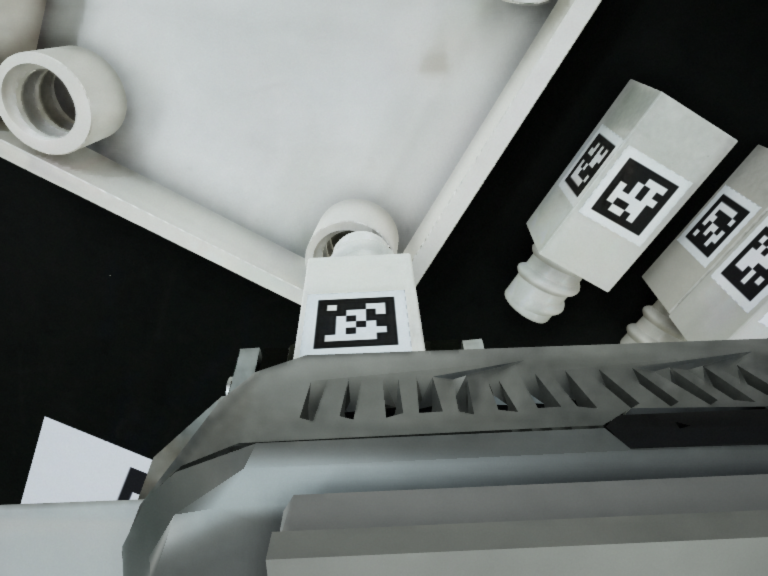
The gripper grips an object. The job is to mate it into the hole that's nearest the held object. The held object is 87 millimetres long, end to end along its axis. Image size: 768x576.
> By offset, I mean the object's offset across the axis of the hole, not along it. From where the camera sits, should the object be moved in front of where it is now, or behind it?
behind

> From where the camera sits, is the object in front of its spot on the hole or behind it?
in front

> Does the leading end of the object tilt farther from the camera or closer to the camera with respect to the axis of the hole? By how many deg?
closer, 4°

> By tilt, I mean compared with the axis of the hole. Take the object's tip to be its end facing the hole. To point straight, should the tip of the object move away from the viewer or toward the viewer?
away

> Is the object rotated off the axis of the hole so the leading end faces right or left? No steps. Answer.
left

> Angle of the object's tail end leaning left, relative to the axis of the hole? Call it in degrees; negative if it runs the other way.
-8
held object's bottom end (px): [361, 255]
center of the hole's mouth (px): [347, 261]
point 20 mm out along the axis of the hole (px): [339, 287]
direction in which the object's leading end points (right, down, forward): [-0.04, -0.55, 0.83]
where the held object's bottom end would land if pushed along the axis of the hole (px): [363, 250]
